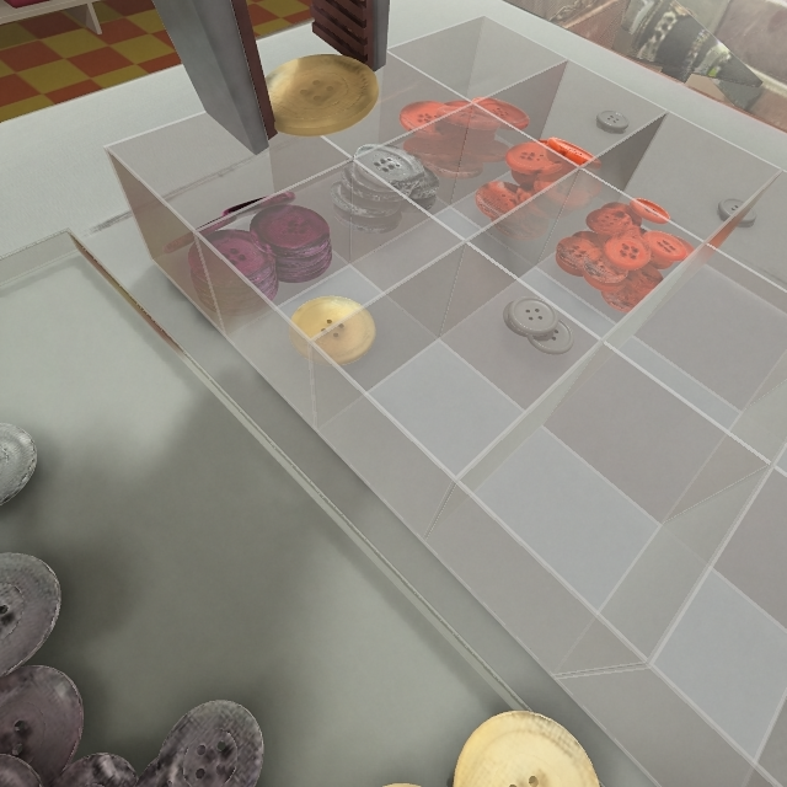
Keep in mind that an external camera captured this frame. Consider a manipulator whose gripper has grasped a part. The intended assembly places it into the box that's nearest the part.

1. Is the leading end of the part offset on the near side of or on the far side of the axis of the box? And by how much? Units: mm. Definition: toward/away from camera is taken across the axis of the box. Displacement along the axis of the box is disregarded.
16 mm to the far side

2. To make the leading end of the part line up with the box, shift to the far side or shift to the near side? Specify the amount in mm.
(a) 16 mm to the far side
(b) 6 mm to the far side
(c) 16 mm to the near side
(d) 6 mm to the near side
c

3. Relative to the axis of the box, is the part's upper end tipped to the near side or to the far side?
Near side

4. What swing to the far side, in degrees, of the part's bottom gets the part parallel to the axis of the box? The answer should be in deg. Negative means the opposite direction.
-4

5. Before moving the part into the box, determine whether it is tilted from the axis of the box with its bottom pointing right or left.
Right

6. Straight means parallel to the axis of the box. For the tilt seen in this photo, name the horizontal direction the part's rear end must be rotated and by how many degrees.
Right, 10°

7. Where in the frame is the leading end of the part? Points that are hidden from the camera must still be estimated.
(318, 100)

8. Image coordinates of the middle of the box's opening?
(334, 236)

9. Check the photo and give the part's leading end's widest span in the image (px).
121

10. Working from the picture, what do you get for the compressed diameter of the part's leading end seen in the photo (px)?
72

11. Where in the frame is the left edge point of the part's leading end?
(258, 107)

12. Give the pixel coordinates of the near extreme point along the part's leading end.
(319, 139)

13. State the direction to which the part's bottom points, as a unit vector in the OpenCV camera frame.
[0.06, 0.47, 0.88]

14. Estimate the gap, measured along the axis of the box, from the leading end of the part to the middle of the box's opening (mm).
28

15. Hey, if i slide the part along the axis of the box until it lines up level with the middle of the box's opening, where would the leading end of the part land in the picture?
(321, 198)
